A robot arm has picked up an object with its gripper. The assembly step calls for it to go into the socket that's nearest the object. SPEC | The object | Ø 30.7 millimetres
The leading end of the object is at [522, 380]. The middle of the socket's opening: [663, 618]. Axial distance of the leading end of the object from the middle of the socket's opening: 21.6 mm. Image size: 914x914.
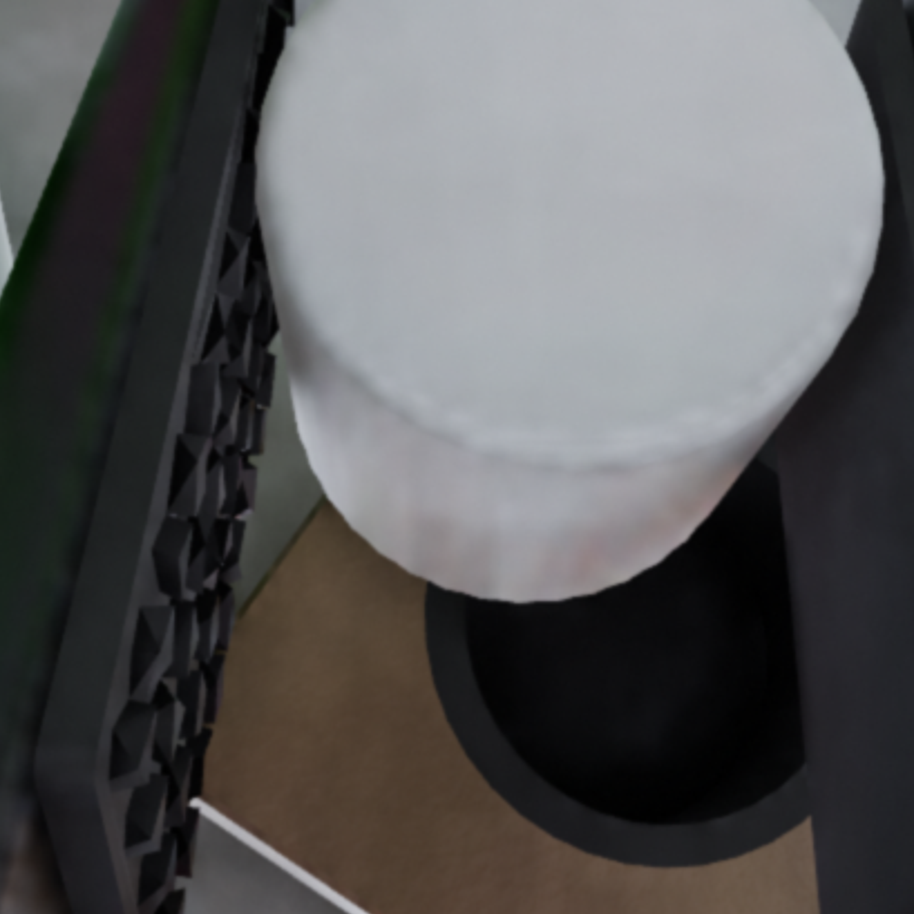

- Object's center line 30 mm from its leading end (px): [568, 189]
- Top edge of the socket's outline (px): [658, 425]
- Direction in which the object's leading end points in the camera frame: [-0.08, 0.28, 0.96]
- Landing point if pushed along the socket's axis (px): [471, 459]
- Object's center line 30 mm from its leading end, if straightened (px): [640, 197]

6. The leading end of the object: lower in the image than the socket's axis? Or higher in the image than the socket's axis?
Higher

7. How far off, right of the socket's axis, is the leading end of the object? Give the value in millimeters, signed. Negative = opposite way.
-15.8

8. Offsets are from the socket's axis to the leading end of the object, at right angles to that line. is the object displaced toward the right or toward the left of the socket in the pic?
toward the left

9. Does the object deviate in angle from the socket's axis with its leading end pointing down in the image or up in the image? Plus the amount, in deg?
0°
